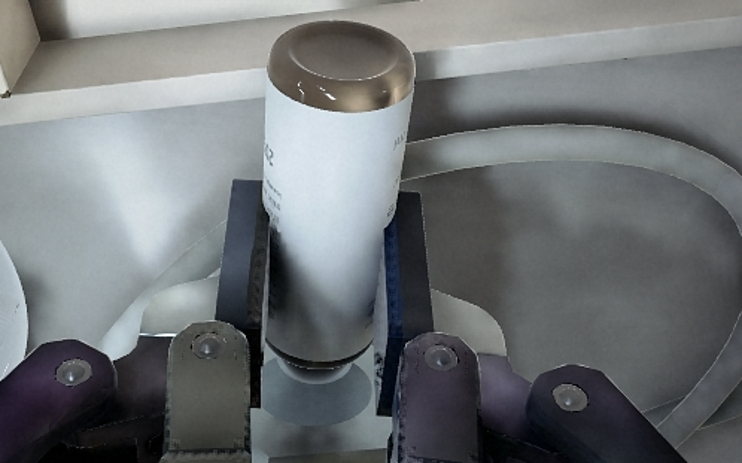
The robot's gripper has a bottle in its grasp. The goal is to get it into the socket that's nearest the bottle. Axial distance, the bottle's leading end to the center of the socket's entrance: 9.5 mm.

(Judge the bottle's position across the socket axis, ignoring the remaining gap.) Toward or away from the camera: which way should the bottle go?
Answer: Away from the camera
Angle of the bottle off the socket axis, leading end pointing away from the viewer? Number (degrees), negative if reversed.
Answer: +9.8
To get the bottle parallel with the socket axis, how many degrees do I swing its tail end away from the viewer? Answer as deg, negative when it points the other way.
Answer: +9.8
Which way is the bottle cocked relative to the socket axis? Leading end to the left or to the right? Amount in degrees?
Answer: 1.1° left
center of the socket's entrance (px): (312, 386)
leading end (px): (314, 355)
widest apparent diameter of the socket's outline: 120 px
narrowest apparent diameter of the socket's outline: 75 px
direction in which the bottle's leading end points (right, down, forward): [-0.07, 0.73, 0.68]
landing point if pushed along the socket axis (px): (312, 391)
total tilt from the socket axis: 9.9°
